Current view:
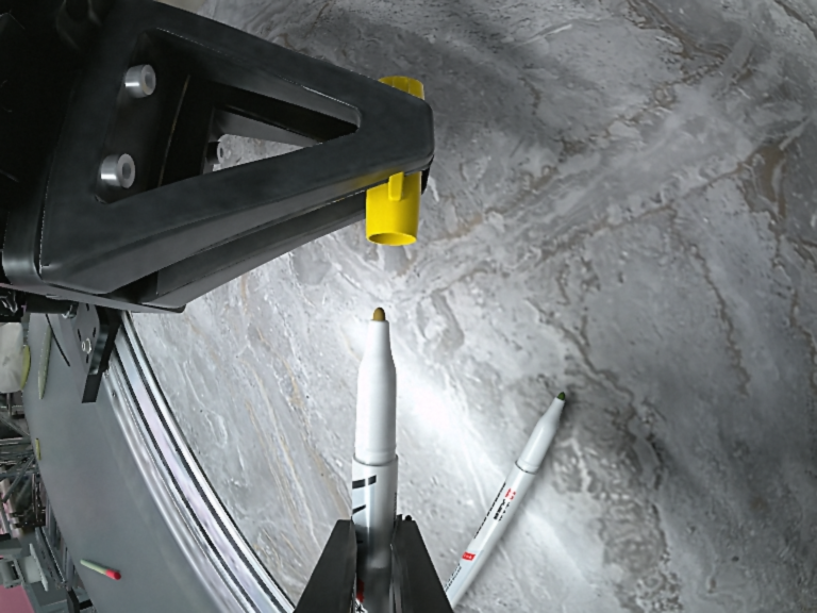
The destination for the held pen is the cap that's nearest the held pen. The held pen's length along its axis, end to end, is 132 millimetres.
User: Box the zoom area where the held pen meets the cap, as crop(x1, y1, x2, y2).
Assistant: crop(200, 130, 510, 440)
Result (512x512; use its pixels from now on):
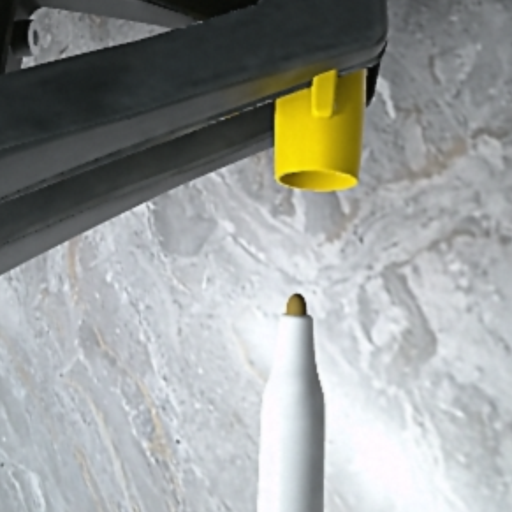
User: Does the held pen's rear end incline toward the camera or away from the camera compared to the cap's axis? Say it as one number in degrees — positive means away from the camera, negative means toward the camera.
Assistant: 9
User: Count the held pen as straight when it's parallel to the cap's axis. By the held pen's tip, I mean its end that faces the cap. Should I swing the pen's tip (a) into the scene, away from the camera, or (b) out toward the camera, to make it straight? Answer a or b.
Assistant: a
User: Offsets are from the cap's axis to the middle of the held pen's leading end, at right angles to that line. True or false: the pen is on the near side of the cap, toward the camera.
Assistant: True
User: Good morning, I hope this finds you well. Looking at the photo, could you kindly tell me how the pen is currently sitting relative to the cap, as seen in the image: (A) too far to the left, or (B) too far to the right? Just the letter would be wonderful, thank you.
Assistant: A
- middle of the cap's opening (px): [316, 181]
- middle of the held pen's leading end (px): [297, 292]
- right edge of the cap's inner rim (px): [353, 182]
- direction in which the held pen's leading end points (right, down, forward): [0.04, -1.00, -0.06]
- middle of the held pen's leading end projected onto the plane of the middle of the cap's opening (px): [302, 173]
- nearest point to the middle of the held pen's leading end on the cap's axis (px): [312, 296]
